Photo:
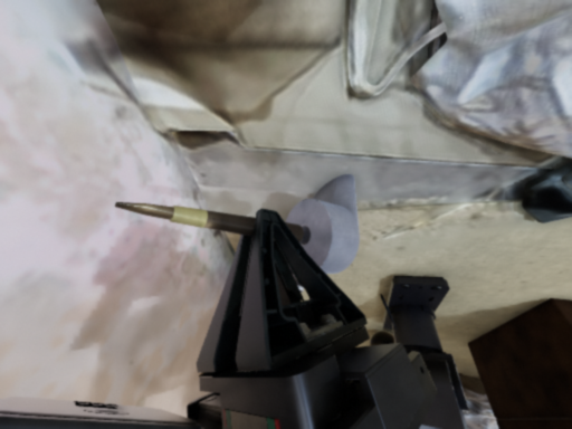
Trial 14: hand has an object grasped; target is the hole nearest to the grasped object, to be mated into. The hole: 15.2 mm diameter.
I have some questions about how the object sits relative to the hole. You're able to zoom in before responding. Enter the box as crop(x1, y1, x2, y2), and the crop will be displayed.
crop(210, 180, 330, 300)
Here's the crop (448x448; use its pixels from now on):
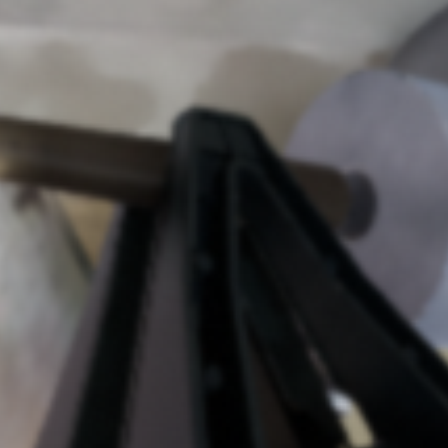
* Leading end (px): x=328, y=201
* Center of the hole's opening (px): x=352, y=205
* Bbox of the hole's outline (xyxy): [329, 170, 376, 240]
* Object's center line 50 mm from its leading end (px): x=107, y=165
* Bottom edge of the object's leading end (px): x=323, y=236
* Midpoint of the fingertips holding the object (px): x=184, y=148
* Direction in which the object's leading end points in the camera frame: [0.74, 0.17, 0.65]
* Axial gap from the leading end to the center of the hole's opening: 10.9 mm
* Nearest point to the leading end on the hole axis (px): x=312, y=201
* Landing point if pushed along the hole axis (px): x=369, y=206
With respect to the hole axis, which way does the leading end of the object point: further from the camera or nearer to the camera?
Further
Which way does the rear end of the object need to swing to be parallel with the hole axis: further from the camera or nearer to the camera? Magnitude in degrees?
Further, 6 deg
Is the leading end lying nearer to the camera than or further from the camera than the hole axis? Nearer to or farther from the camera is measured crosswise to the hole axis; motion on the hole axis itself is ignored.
Nearer
